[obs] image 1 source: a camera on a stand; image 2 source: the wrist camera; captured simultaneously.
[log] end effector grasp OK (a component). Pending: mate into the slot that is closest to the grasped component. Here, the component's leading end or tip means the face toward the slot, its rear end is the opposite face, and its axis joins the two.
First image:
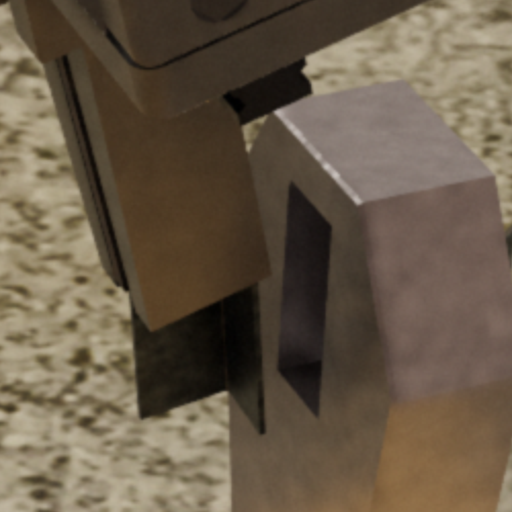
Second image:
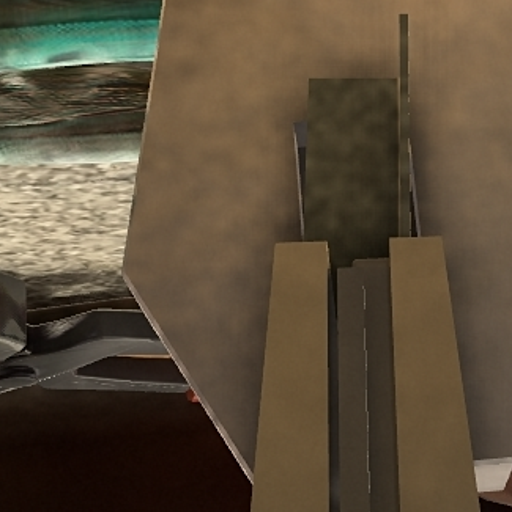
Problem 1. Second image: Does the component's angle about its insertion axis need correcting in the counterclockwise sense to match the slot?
Yes.

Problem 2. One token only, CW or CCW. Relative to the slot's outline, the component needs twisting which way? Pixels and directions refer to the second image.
CCW

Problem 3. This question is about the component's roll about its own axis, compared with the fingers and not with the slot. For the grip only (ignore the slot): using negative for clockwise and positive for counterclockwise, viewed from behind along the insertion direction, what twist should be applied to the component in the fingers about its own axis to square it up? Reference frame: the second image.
2°

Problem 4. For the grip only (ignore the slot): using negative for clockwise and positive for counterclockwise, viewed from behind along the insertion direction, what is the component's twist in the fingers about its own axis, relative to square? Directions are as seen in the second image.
-2°

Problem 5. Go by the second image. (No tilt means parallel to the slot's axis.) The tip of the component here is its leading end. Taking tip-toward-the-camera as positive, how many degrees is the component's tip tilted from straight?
8 degrees

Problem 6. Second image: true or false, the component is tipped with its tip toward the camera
true

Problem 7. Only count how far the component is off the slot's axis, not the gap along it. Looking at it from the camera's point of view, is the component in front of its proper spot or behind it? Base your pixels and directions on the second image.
behind

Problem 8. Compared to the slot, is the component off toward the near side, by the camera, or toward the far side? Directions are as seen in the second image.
Toward the far side, 2.2 mm.
